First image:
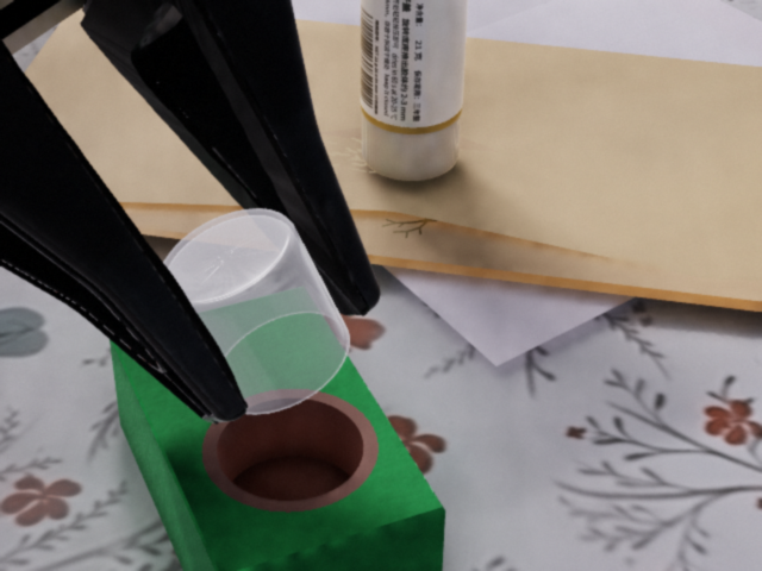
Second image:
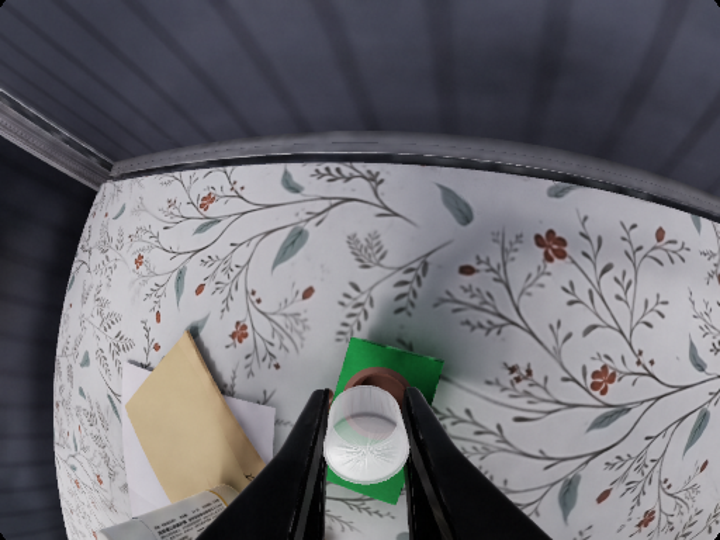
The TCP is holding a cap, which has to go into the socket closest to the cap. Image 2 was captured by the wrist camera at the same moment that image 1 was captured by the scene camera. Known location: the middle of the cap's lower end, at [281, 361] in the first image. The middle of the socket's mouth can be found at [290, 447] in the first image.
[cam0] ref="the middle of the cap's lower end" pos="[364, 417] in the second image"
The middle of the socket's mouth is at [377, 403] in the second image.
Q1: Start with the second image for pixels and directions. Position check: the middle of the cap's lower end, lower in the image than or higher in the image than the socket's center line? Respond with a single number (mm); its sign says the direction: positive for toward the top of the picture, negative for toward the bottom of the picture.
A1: -2.2

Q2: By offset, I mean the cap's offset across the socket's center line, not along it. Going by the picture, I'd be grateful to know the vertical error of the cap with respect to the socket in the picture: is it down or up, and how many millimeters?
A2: Down, 2.2 mm

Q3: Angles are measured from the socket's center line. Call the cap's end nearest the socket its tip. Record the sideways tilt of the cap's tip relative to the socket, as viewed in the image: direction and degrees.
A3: Left, 16°

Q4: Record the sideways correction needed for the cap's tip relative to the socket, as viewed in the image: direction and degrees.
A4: Right, 16°

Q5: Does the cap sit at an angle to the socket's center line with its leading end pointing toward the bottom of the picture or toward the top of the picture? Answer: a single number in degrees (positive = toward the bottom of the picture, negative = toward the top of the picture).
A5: -12

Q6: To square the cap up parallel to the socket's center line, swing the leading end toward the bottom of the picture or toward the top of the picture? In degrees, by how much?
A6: down, 12°
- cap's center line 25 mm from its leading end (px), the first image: [225, 255]
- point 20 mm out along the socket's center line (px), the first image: [287, 365]
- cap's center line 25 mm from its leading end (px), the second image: [366, 452]
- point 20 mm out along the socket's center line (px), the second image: [365, 412]
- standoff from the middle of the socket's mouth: 19.3 mm
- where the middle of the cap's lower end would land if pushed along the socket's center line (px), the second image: [376, 408]
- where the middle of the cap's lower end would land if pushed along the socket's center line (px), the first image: [284, 440]

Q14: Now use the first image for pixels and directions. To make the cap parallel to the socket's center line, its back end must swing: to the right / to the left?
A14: right

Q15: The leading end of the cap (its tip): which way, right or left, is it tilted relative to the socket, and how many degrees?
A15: Right, 20°

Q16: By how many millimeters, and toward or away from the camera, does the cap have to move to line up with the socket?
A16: 2.0 mm toward the camera.

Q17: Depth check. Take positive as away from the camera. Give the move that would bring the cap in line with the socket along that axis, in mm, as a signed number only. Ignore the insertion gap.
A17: -2.0
